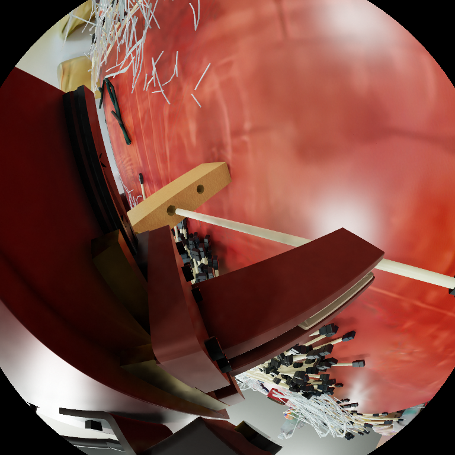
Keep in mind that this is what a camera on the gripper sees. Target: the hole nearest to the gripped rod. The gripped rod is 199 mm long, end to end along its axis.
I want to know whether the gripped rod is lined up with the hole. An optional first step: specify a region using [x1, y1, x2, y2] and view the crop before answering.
[140, 170, 240, 270]
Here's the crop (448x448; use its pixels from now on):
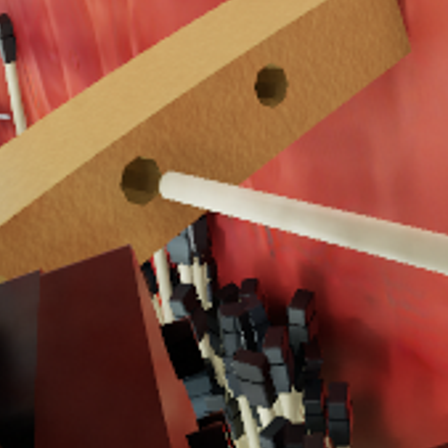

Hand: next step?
Shift the gripped rod 1.5 mm towards the camera. Then push it straight in.
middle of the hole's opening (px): (141, 180)
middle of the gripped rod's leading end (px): (170, 185)
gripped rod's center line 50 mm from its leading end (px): (380, 237)
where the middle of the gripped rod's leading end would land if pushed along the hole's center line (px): (148, 180)
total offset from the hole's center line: 1.6 mm
